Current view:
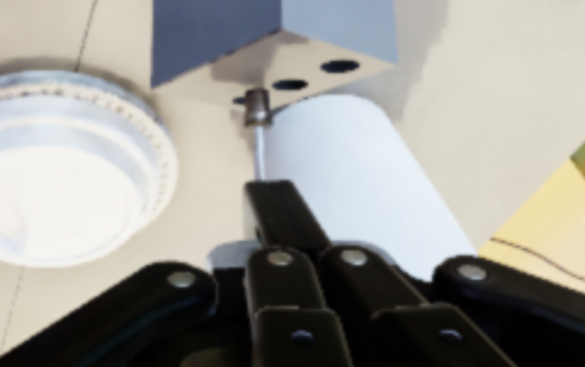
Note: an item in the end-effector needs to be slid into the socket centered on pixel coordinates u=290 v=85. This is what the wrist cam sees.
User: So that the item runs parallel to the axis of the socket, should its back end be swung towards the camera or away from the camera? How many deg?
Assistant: Away, 3°

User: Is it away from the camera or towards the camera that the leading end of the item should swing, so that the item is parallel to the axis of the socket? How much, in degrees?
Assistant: Towards, 3°

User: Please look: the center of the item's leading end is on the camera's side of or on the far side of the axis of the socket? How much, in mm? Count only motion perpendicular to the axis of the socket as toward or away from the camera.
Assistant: Camera's side, 4 mm

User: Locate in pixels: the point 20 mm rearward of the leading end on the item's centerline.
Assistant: (261, 167)

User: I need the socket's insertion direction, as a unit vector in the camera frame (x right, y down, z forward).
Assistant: [0.02, -0.96, 0.28]

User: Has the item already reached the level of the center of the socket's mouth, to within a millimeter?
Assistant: No

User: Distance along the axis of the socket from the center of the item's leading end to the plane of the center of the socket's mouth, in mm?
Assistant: 3 mm

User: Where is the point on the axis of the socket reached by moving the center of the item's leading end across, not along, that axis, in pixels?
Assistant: (290, 96)

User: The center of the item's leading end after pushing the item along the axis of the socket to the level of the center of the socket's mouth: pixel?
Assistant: (256, 81)
